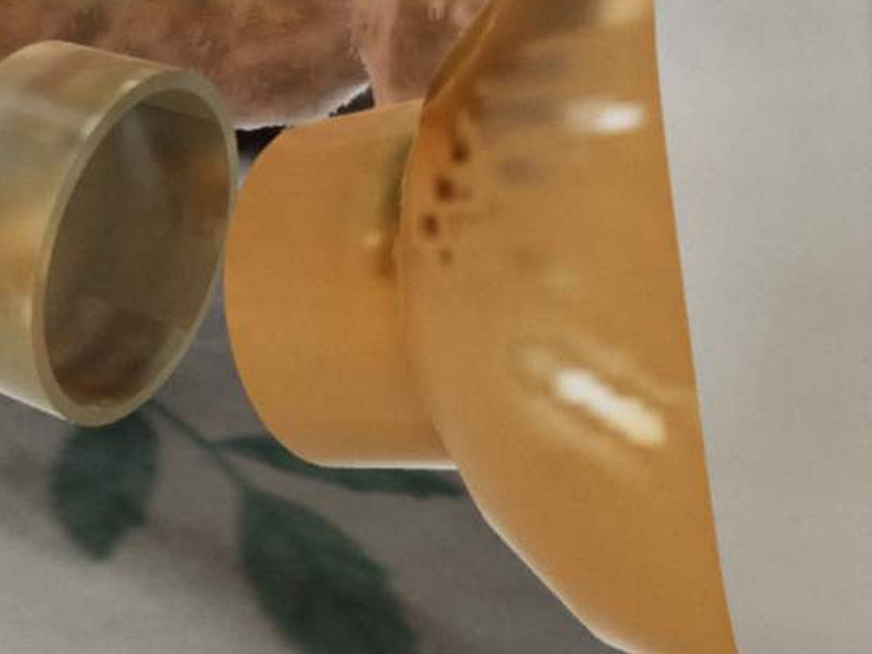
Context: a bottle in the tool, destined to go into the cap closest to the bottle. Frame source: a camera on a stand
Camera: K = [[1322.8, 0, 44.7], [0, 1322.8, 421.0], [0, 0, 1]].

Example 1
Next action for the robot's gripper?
Swing the bottle's back end 19 degrees down in the image and 16 degrees away from the camera, pivoting on its leading end. Shift the bottle 0.20 cm down in the image and 0.15 cm towards the camera. Then push it straight in.
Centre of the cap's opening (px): (143, 254)
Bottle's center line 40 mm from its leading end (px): (755, 254)
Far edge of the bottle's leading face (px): (426, 311)
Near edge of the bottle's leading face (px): (223, 276)
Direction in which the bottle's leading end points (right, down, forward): [-0.68, 0.01, 0.73]
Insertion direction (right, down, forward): [-0.79, -0.33, 0.51]
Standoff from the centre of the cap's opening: 2.17 cm
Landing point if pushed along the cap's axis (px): (156, 239)
